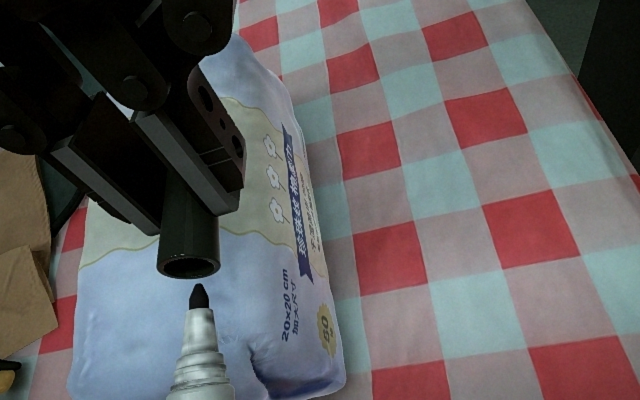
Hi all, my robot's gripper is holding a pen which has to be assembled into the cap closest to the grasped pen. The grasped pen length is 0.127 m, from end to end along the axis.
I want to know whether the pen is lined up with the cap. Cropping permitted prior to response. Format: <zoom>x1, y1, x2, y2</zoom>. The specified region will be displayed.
<zoom>130, 220, 310, 400</zoom>
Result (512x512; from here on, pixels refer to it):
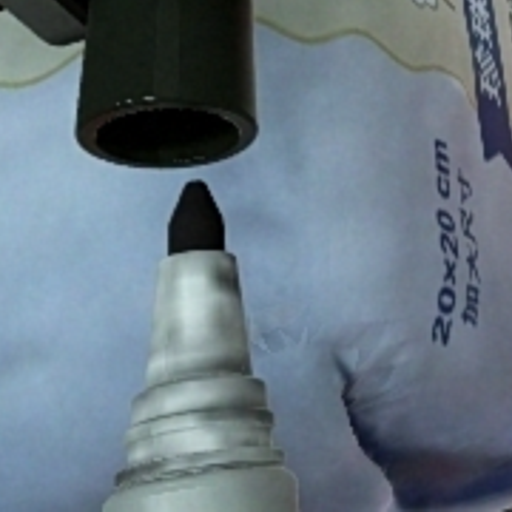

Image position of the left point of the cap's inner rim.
(95, 139)

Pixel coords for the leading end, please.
(195, 182)

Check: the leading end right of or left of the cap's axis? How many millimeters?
right, 2 mm

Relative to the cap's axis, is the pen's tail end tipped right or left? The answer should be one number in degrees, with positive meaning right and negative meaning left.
2

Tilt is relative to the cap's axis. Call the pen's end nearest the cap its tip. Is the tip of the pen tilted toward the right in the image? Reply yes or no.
no

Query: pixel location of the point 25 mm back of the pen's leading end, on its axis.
(201, 464)

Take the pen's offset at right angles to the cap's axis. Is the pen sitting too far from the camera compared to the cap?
Yes

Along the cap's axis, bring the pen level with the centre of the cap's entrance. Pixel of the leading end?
(195, 152)

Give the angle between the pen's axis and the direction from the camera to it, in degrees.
71 deg

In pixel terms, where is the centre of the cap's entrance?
(168, 137)

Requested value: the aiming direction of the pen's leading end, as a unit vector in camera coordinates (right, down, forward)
[-0.16, -0.86, 0.48]

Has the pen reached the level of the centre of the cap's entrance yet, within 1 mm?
no
